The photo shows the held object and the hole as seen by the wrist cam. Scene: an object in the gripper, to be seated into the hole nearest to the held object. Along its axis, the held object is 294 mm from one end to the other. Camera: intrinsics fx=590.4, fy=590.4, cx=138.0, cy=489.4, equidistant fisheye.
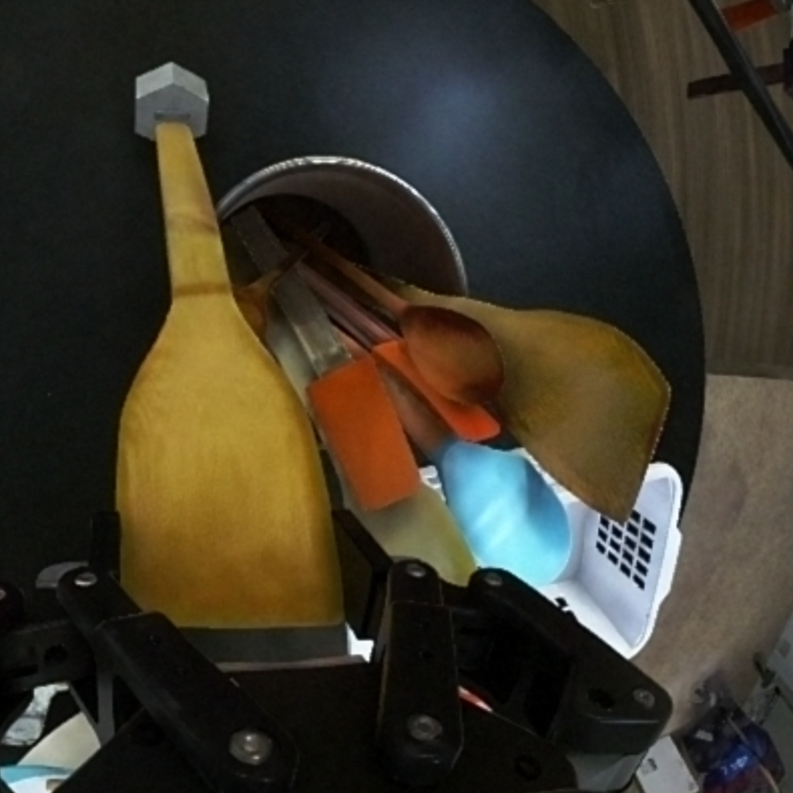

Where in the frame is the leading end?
(172, 126)
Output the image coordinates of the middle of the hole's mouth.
(171, 116)
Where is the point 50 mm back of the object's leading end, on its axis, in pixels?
(177, 161)
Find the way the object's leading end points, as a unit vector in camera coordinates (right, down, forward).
[-0.02, -0.85, 0.53]
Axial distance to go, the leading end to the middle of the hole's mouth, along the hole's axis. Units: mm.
Hard to tell at this size: probably 0 to 34 mm. A closer look would help.
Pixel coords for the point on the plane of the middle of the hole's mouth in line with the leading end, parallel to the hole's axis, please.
(171, 116)
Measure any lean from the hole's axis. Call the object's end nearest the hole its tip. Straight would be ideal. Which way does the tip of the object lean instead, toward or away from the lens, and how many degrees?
Away from the lens, 8°
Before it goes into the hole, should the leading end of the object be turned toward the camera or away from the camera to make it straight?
toward
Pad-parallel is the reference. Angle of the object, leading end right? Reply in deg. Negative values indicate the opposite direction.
0
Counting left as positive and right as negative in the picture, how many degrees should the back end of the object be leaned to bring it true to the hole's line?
2°
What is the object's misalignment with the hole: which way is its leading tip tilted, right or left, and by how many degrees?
Left, 2 degrees
